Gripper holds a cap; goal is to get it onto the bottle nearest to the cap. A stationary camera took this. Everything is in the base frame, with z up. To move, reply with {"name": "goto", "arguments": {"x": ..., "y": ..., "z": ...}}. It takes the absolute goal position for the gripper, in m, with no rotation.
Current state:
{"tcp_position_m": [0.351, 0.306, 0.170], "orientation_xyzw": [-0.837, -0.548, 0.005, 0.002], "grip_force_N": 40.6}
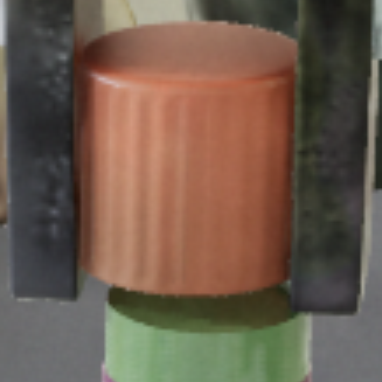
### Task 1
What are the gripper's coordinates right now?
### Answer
[0.351, 0.306, 0.170]

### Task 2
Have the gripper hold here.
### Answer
{"name": "goto", "arguments": {"x": 0.351, "y": 0.306, "z": 0.170}}

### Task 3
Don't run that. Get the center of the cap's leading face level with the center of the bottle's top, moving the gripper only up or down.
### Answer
{"name": "goto", "arguments": {"x": 0.351, "y": 0.306, "z": 0.167}}
